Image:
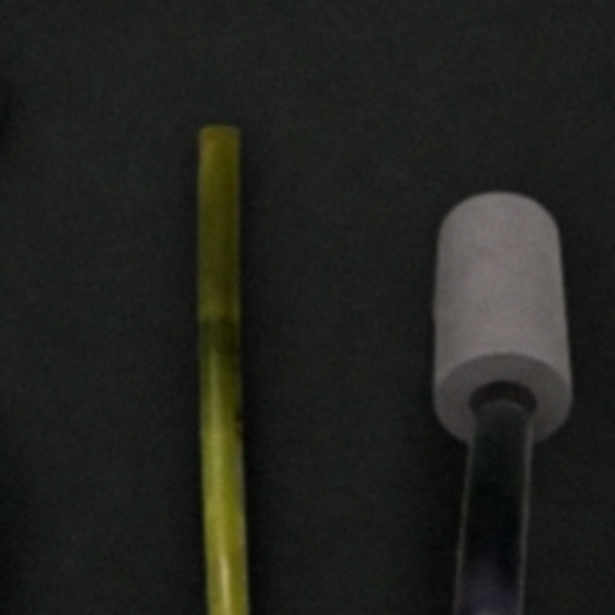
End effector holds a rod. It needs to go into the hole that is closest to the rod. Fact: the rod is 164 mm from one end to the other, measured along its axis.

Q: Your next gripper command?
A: Tilt the rod's rear end 4.3° right and 3.1° closer to the camera, pivoting on its leading end. Move the rod 1 mm closer to the camera. Then slide it straight in.
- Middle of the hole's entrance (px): [502, 403]
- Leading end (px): [502, 413]
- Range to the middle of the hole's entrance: 16.0 cm
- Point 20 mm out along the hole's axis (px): [505, 514]
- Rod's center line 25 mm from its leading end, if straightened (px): [506, 558]
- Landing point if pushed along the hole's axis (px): [502, 405]
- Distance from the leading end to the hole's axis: 1 mm
